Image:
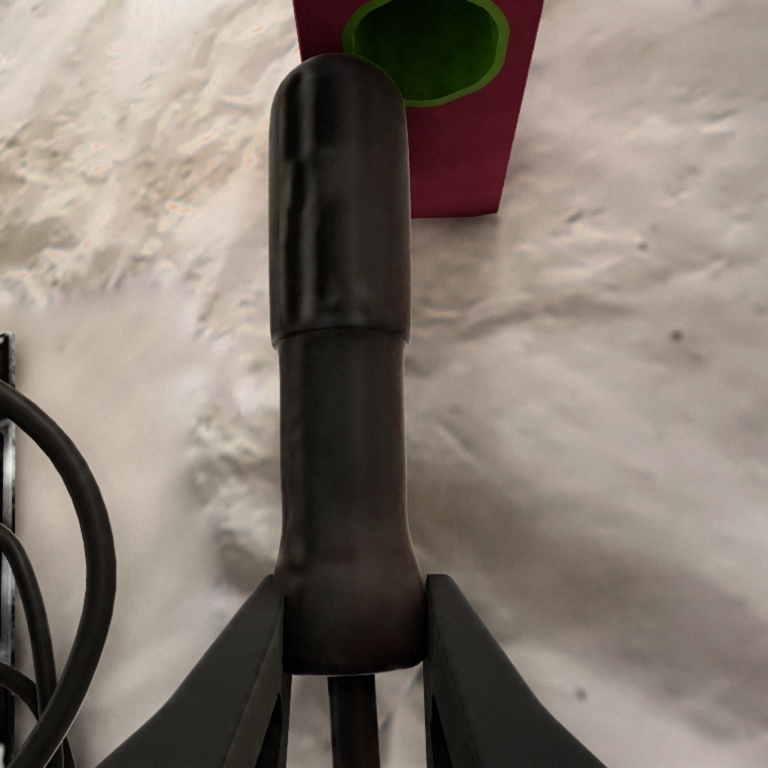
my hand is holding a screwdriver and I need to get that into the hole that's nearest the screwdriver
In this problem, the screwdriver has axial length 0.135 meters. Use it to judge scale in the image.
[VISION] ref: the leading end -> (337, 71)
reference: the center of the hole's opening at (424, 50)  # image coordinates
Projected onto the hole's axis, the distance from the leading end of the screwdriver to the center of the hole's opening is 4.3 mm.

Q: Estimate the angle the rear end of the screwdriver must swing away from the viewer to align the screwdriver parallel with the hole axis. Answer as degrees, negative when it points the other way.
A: -8.9
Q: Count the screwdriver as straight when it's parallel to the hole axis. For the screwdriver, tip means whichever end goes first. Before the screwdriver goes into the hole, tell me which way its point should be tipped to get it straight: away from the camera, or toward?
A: Away
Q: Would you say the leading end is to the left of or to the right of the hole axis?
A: Left
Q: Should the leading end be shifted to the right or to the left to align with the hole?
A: Right
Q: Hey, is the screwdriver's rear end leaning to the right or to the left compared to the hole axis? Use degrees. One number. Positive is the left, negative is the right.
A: -0.6
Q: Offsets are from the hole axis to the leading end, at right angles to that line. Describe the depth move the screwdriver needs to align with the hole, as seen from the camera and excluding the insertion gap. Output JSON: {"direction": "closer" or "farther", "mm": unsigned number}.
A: {"direction": "farther", "mm": 0.9}
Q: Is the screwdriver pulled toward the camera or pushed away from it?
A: pulled
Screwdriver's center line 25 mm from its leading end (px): (342, 229)
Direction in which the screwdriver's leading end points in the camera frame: [-0.04, -0.98, 0.21]
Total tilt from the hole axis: 8.9°
